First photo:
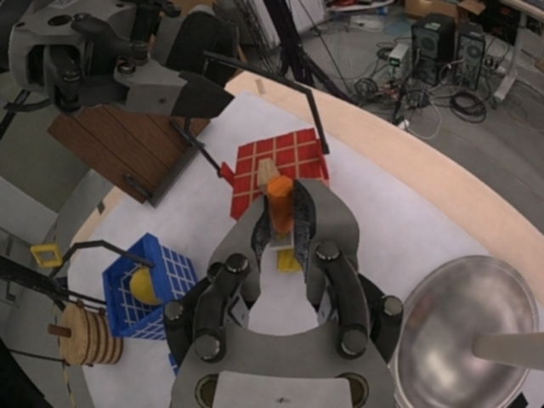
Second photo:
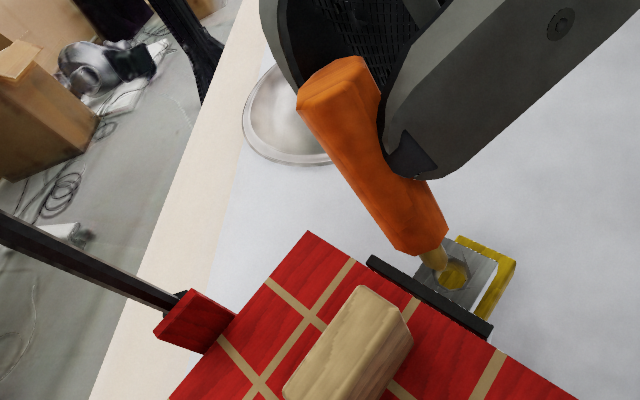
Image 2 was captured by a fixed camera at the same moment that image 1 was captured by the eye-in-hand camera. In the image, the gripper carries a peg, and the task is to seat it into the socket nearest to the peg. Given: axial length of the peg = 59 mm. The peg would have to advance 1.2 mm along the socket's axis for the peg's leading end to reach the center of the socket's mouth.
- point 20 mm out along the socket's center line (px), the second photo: (447, 237)
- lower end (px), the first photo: (284, 233)
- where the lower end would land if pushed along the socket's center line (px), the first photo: (284, 234)
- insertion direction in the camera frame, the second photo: [0.33, 0.56, 0.76]
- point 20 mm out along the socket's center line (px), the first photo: (270, 223)
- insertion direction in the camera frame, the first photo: [0.35, 0.47, 0.81]
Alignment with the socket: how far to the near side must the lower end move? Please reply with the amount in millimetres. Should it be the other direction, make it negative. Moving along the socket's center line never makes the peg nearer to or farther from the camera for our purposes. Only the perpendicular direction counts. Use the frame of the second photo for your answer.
1.7
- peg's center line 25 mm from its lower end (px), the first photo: (282, 217)
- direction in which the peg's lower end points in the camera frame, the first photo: [0.08, 0.50, 0.86]
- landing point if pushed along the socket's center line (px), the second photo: (440, 268)
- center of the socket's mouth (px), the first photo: (280, 234)
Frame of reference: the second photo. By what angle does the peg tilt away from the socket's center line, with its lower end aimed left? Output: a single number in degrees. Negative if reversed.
-13.3
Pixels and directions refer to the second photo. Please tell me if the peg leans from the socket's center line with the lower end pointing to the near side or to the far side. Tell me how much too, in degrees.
8.7° to the near side
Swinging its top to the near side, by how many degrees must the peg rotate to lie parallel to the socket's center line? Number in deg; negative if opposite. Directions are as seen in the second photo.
8.7
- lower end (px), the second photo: (440, 266)
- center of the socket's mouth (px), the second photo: (451, 274)
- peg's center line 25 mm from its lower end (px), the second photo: (404, 207)
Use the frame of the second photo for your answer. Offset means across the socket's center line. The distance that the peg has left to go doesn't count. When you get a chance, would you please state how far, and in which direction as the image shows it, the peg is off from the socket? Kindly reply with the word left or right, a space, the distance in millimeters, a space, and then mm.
left 2.5 mm
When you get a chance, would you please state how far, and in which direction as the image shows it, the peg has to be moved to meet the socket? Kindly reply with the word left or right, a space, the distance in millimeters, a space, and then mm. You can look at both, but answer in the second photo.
right 2.5 mm
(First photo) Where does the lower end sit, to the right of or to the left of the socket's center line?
right
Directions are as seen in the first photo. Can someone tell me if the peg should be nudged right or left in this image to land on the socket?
It should be nudged left.
